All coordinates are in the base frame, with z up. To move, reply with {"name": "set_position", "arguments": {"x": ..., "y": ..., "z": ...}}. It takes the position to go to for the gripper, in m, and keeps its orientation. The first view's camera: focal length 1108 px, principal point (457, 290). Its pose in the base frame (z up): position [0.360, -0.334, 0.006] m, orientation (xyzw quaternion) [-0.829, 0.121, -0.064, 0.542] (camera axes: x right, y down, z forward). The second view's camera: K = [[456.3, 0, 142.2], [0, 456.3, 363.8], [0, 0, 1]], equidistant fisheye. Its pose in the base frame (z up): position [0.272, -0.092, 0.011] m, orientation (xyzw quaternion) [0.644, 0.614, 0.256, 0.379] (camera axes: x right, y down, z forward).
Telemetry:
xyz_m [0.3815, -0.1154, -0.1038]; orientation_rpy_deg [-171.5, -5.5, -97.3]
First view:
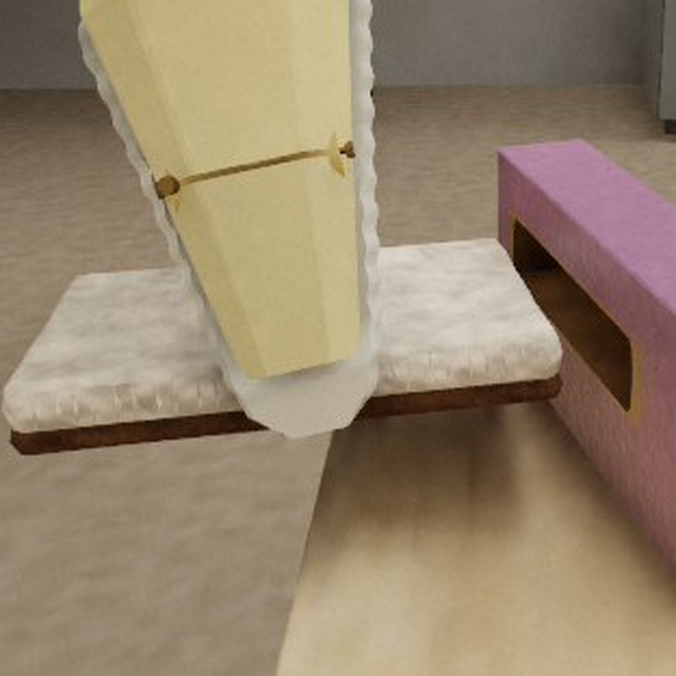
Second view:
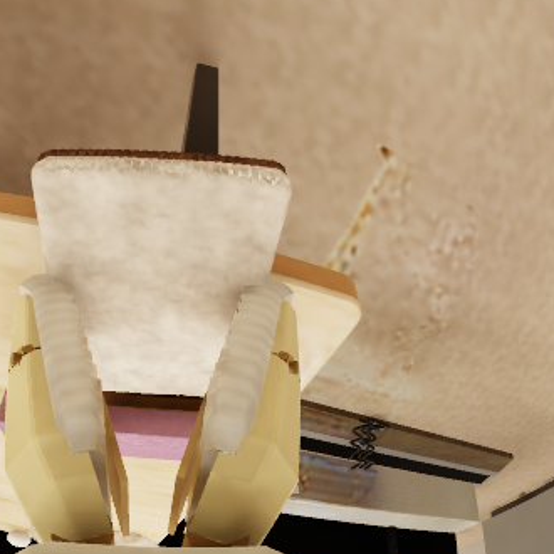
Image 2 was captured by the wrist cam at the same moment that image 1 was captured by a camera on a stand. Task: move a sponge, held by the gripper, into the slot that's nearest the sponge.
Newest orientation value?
[-171.5, -5.5, -97.3]
